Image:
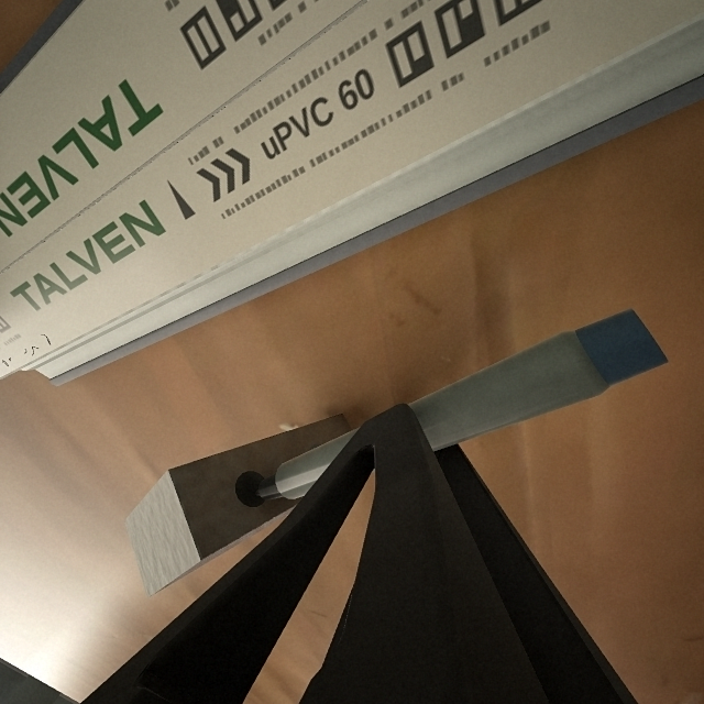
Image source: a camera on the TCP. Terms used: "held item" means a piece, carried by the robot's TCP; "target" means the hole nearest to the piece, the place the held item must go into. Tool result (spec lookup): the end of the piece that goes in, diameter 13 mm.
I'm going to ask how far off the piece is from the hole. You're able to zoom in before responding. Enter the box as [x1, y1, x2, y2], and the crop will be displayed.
[200, 400, 350, 550]
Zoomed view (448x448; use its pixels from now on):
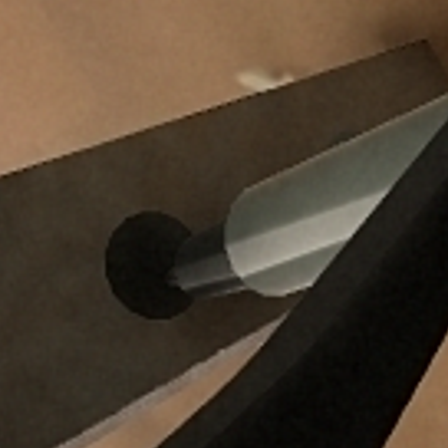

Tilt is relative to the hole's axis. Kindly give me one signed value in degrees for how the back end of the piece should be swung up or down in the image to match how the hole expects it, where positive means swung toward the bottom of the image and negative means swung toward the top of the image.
-9°

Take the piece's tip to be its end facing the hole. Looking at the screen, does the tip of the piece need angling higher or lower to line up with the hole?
Lower

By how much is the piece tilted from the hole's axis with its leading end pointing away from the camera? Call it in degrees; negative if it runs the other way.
5

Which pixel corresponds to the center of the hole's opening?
x=156, y=263

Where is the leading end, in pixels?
x=170, y=278

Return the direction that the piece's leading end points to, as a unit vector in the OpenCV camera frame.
[-0.68, 0.45, 0.58]

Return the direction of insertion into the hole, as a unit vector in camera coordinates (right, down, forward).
[-0.63, 0.60, 0.49]

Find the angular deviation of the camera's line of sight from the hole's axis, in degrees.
34

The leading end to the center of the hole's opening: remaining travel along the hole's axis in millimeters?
1.5 mm

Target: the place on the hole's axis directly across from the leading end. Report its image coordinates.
x=161, y=259

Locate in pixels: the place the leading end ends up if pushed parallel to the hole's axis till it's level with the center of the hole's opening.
x=164, y=283

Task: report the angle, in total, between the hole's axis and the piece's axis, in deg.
10
